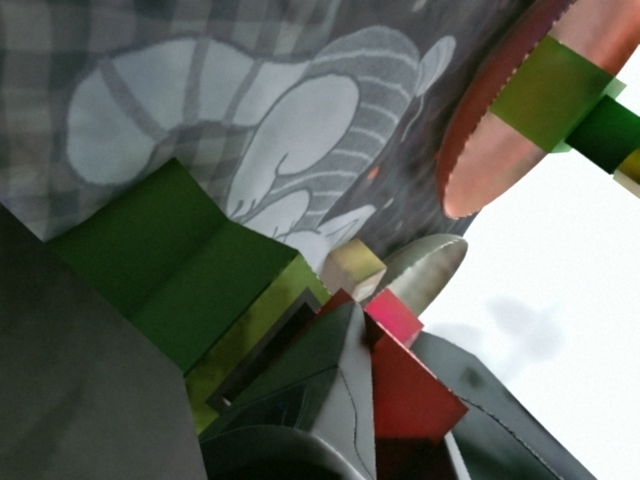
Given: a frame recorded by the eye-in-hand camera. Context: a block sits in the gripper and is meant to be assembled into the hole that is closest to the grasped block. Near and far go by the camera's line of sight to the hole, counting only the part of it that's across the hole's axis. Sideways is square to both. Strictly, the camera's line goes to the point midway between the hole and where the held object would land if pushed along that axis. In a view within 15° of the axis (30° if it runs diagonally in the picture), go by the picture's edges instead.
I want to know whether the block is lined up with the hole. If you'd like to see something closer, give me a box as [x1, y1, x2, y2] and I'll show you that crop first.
[150, 100, 530, 480]
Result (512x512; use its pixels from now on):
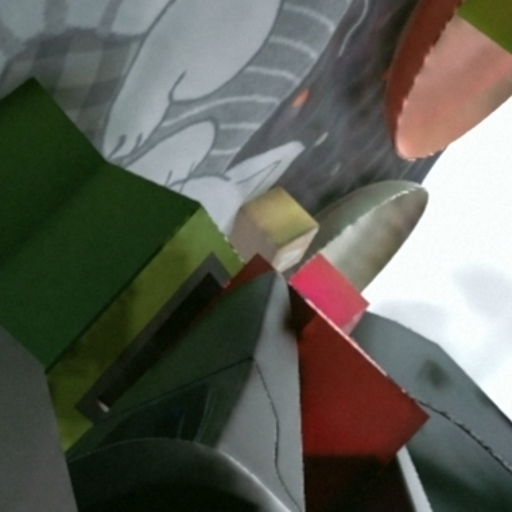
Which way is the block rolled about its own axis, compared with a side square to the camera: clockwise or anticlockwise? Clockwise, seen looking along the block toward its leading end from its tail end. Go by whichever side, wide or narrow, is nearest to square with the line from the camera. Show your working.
Across its leading end, its midline runs from (203, 407) to (306, 297)
Square to the camera, that would run from (193, 397) to (315, 308)
So it's rolled about 13° anticlockwise
Final answer: Anticlockwise
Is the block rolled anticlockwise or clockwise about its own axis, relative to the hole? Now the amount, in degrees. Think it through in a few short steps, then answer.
Across its leading end, its midline runs from (203, 407) to (306, 297)
Matched to the hole, that would run from (197, 402) to (312, 303)
So it's rolled about 7° anticlockwise
Final answer: 7° anticlockwise
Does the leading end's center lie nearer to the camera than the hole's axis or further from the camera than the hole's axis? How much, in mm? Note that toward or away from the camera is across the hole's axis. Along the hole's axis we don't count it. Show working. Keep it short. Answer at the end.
Leading end at (255, 352), hole at (194, 376)
Gap along the axis ≈ 9.6 mm
Pushed straight in, it lands at (225, 333)
Its miss has a component of 1.2 px further from the camera
Scale that way ≈ 3.32 px/mm
Offset = 1.2 / 3.32 = 0.4 mm
Final answer: 0.4 mm further
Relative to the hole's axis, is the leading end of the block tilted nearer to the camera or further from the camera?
Further
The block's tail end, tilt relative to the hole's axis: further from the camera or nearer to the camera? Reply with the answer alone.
Nearer
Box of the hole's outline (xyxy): [94, 271, 276, 476]
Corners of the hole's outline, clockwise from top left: (209, 271), (276, 356), (181, 476), (94, 401)
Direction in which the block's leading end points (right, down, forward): [-0.28, -0.23, 0.93]
